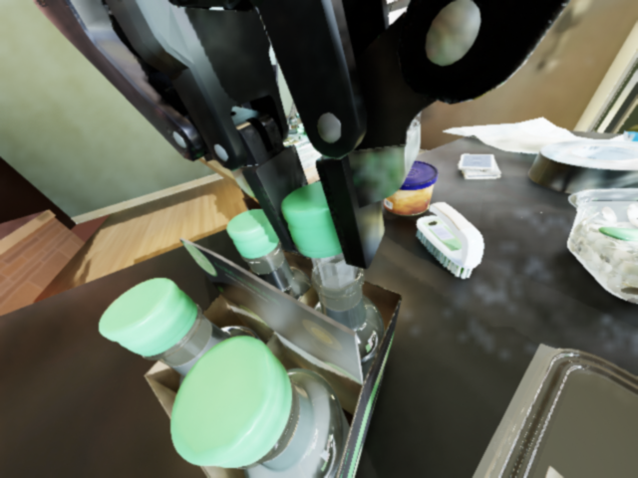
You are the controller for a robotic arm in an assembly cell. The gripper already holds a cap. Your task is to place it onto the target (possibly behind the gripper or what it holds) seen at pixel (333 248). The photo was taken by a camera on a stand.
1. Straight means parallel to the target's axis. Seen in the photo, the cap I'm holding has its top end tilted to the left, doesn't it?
Yes
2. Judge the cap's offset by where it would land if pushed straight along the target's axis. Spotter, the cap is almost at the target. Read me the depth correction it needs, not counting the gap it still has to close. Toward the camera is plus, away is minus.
-2.2 mm
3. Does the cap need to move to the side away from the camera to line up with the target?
Yes
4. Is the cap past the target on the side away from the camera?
No
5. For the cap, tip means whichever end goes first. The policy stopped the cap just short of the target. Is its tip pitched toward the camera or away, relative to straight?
Its tip is pitched toward the camera.
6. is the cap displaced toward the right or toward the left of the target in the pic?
toward the left
